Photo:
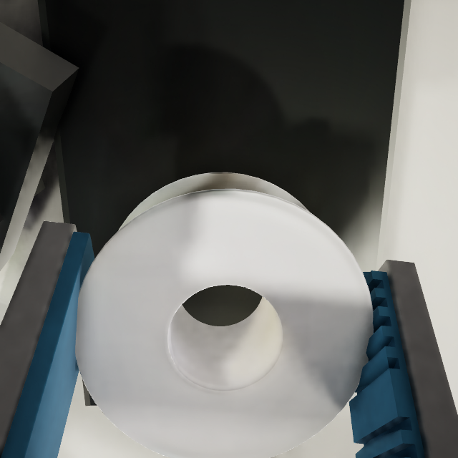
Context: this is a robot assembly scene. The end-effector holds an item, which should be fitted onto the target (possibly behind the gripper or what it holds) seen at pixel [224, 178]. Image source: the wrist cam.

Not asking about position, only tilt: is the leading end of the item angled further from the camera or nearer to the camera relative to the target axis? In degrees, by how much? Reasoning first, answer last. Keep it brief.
Leading end at [221, 286]
20 mm back along its center line: [224, 321]
If it were straight, that would be at [221, 332]
The difference has a component of 10.7 px nearer to the camera
At about 4.05 px/mm, that's 10.7 / 4.05 = 2.6 mm
Its tail end leans asin(2.6 / 20) = 7° that way, so its leading end points further from the camera
Answer: 7 deg further
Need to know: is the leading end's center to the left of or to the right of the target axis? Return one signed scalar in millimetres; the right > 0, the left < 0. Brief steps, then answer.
Leading end at [221, 286], target at [224, 178]
Gap along the axis ≈ 28.5 mm
Pushed straight on, it lands at [220, 242]
Its miss has a component of 4.2 px to the left
Scale that way ≈ 3.28 px/mm
Offset = 4.2 / 3.28 = 1.3 mm
Answer: -1.3
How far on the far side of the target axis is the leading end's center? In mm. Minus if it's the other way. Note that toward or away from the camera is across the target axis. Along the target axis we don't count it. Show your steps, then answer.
Leading end at [221, 286], target at [224, 178]
Gap along the axis ≈ 28.5 mm
Pushed straight on, it lands at [220, 242]
Its miss has a component of 64.0 px further from the camera
Scale that way ≈ 3.11 px/mm
Offset = 64.0 / 3.11 = 20.6 mm
Answer: 20.6
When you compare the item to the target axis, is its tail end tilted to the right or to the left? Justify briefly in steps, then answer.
Leading end at [221, 286]
20 mm back along its center line: [224, 321]
If it were straight, that would be at [221, 332]
The difference has a component of 3.2 px to the right
At about 4.76 px/mm, that's 3.2 / 4.76 = 0.7 mm
Its tail end leans asin(0.7 / 20) = 2° that way, so its leading end points to the left
Answer: Right
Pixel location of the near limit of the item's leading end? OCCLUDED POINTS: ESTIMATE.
[218, 172]
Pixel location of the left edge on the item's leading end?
[105, 289]
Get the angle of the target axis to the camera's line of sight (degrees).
15
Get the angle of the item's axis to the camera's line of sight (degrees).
21
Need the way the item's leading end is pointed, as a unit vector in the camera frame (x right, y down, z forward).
[-0.05, -0.24, 0.97]
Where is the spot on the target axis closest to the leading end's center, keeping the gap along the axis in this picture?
[225, 209]
